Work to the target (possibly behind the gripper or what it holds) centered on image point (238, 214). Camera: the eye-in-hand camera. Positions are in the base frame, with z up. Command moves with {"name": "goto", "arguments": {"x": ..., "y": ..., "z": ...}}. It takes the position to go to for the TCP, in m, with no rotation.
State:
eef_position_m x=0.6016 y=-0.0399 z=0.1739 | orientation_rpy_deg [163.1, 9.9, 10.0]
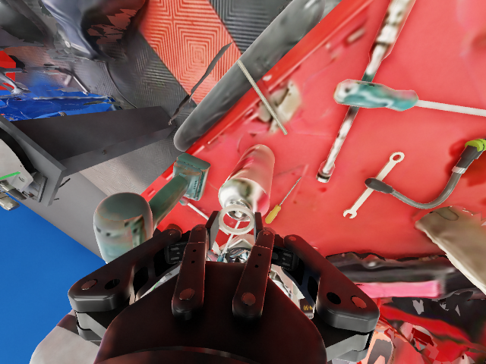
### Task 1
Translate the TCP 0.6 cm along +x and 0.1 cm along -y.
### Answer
{"name": "goto", "arguments": {"x": 0.6076, "y": -0.0409, "z": 0.1739}}
